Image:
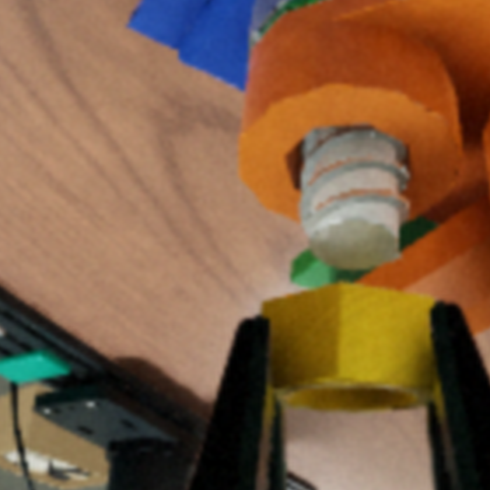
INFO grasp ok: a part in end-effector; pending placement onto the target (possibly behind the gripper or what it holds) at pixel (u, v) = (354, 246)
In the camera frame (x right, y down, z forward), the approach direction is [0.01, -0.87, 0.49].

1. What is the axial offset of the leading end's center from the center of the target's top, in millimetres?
9 mm
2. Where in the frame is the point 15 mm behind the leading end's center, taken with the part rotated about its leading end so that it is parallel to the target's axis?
(351, 388)
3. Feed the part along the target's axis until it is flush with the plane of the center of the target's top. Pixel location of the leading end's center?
(352, 270)
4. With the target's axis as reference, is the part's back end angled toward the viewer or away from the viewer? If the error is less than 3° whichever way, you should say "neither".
Away
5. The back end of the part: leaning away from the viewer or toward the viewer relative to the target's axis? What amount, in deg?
Away, 12°
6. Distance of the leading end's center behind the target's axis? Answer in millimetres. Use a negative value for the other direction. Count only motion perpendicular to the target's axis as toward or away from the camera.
+8
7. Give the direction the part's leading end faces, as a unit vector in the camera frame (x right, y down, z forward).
[0.01, -0.95, 0.30]
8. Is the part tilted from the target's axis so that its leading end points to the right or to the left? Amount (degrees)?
0°
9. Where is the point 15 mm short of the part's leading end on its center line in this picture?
(351, 394)
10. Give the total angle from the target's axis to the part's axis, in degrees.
12°
